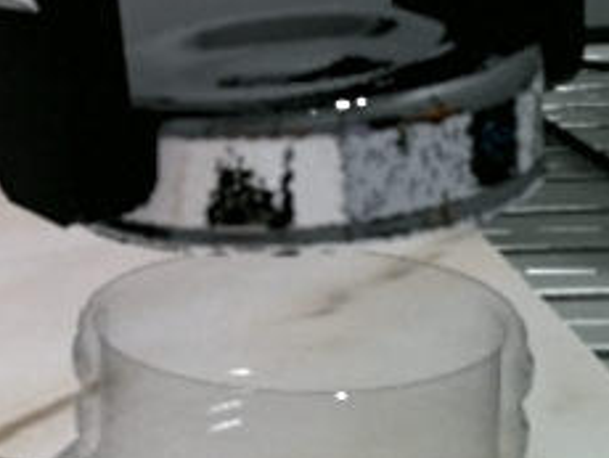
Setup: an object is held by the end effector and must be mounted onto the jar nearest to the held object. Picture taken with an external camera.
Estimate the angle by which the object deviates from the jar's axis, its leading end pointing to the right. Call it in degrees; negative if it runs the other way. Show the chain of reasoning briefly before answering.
Leading end at (288, 174)
10 mm back along its center line: (284, 88)
If it were straight, that would be at (289, 87)
The difference has a component of 5.5 px to the left
At about 9.4 px/mm, that's 5.5 / 9.4 = 0.6 mm
Its upper end leans asin(0.6 / 10) = 3° that way, so its leading end points to the right
=> 3

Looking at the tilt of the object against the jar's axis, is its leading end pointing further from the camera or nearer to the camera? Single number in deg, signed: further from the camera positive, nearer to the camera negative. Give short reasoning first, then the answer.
If it were straight, the object would be seen about 76° from end-on
It's seen about 73° from end-on
Its upper end leans 76 - 73 = 3° nearer to the camera, so its leading end points further from the camera
=> 3

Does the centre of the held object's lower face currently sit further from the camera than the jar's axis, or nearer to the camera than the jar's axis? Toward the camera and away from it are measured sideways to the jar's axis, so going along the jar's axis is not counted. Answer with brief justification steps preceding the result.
Leading end at (288, 174), jar at (292, 309)
Gap along the axis ≈ 13.6 mm
Pushed straight on, it lands at (287, 287)
Its miss has a component of 22.3 px further from the camera
Scale that way ≈ 3.0 px/mm
Offset = 22.3 / 3.0 = 7.4 mm
=> Further
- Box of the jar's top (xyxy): [76, 245, 526, 399]
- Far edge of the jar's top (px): (292, 244)
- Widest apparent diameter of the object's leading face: 492 px
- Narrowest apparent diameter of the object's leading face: 143 px
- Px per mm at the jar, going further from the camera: 3.2
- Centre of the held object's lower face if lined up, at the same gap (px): (293, 191)
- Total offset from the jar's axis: 7.5 mm
